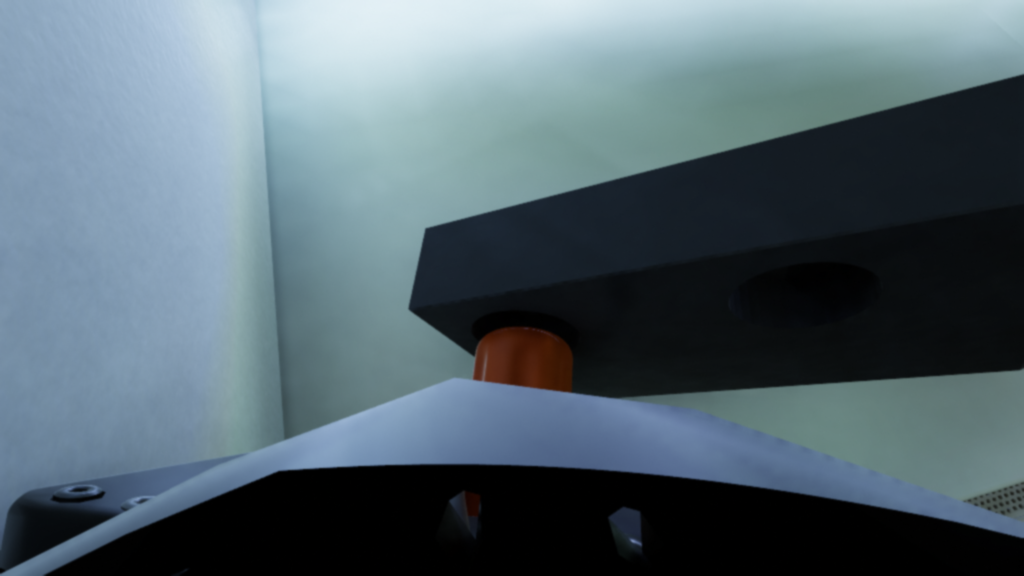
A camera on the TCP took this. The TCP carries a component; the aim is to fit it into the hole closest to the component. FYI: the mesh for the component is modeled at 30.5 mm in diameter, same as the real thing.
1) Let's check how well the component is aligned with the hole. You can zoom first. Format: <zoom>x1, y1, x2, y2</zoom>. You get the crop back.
<zoom>440, 230, 640, 430</zoom>
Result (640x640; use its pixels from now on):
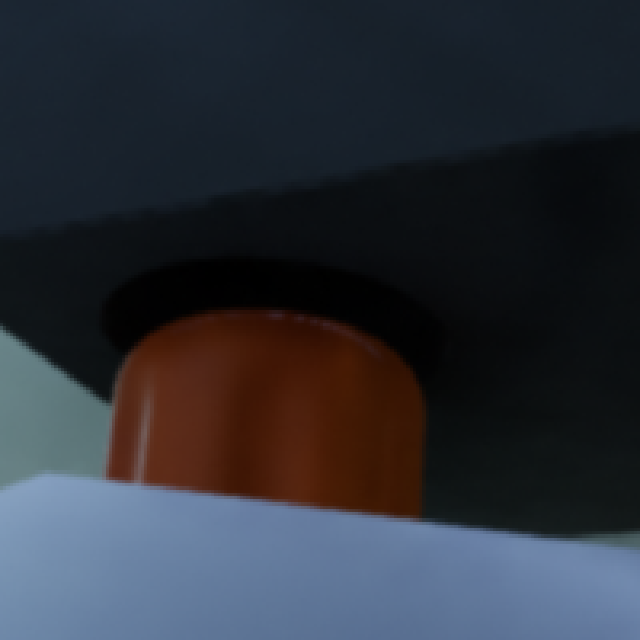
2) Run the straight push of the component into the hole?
Yes. It's lined up and straight, so slide it straight in.
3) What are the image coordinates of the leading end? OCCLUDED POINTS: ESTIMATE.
(272, 359)
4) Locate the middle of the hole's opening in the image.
(274, 337)
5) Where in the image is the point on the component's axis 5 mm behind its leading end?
(268, 405)
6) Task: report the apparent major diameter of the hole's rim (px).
350
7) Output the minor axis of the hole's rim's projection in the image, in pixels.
144
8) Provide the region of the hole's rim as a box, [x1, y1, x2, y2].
[100, 257, 449, 405]
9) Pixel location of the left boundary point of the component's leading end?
(135, 347)
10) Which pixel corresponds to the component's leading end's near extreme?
(278, 299)
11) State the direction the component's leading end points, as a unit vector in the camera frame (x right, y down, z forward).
[0.09, -0.87, 0.49]
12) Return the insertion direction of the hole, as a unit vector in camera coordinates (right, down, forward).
[0.10, -0.87, 0.48]
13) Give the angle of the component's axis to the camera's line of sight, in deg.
66
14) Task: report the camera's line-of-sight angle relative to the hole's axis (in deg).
66
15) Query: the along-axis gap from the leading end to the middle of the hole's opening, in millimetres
2
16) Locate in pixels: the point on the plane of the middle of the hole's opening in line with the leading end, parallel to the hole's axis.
(274, 339)
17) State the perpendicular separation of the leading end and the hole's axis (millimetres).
0
